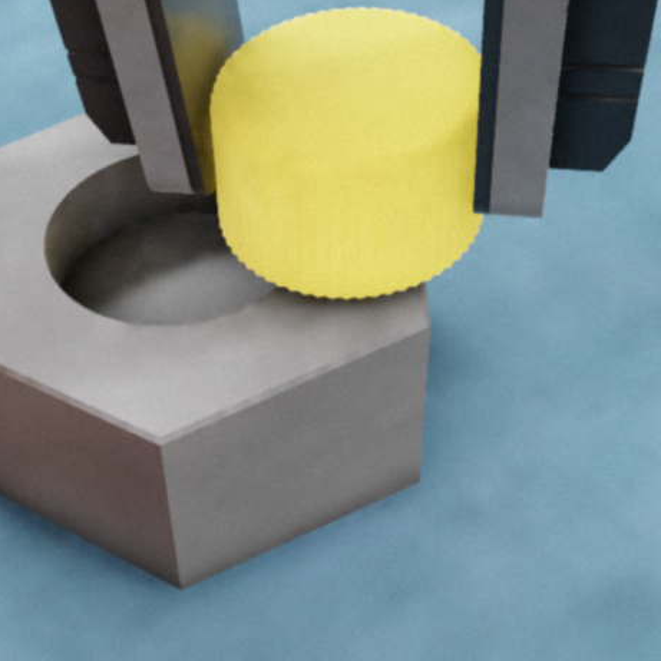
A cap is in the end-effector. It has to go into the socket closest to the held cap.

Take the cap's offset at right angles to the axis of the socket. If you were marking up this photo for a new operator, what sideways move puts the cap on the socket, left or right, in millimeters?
Left, 20.3 mm

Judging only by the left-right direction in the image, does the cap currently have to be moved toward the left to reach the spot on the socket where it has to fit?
Yes
